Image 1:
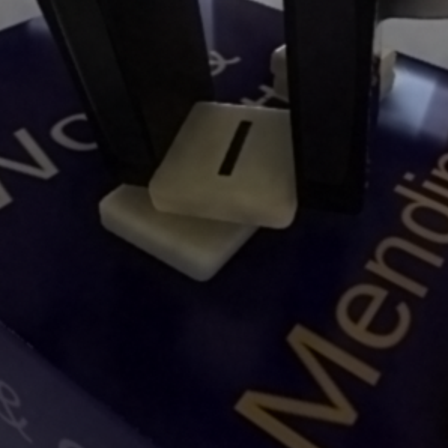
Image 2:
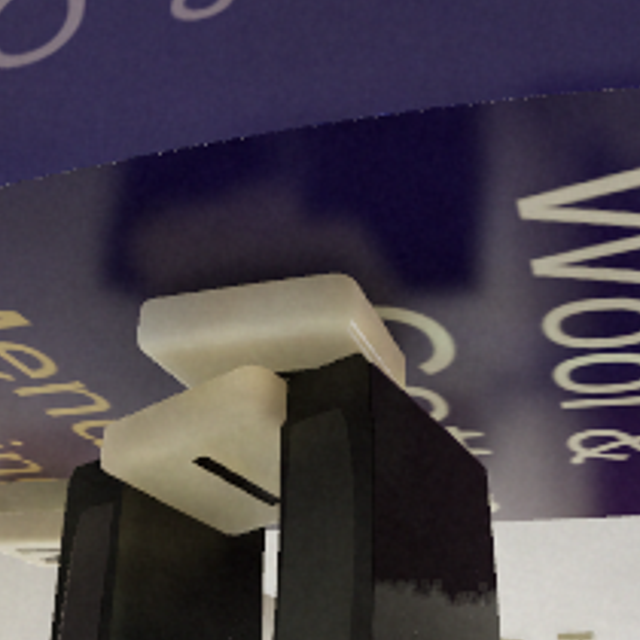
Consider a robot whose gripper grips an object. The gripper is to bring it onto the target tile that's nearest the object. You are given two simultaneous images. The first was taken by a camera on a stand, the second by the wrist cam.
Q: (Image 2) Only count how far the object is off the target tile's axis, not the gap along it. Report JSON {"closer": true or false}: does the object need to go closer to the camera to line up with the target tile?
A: {"closer": true}
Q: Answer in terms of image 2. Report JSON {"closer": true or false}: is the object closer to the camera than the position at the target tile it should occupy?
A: {"closer": false}
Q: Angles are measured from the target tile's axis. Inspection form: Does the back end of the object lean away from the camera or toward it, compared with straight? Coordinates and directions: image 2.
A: The back end leans 10.8° toward the camera.
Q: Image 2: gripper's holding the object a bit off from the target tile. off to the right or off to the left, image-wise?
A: to the left
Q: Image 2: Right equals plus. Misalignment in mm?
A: -3 mm
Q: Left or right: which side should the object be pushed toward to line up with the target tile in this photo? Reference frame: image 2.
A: right
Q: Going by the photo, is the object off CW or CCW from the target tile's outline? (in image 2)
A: It's off 17.9° CCW.
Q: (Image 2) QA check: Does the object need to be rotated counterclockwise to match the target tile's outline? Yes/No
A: No
